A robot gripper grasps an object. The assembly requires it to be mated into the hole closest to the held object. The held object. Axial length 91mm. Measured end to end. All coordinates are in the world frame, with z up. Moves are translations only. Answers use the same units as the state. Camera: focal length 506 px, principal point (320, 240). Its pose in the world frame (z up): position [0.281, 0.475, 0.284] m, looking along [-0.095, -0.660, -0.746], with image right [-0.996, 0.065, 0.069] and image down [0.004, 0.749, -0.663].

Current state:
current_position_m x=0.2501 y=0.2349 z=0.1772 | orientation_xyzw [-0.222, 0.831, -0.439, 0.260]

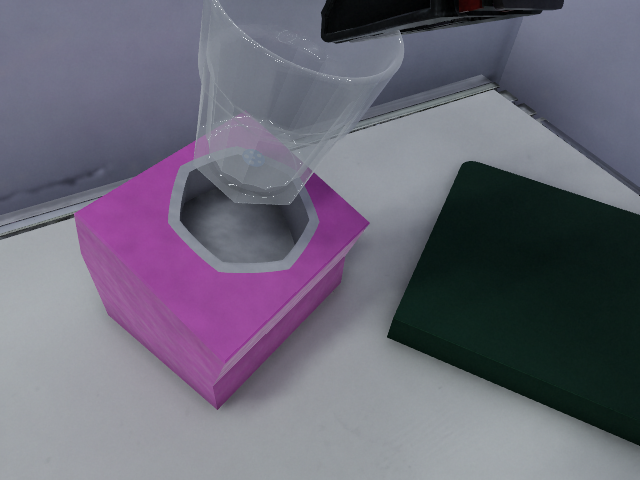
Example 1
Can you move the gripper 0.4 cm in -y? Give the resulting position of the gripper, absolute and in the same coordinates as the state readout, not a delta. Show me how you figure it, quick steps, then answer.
Now at x=0.2501 y=0.2349 z=0.1772
Move by x=0.0000 y=-0.0040 z=0.0000
x: 0.2501 + 0.0000 = 0.2501
y: 0.2349 - 0.0040 = 0.2309
z: 0.1772 + 0.0000 = 0.1772
Final answer: x=0.2501 y=0.2309 z=0.1772
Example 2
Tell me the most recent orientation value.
[-0.222, 0.831, -0.439, 0.260]
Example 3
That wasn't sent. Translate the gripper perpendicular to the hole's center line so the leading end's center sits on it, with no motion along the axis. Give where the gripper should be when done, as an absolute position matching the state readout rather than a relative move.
x=0.2482 y=0.2459 z=0.1744
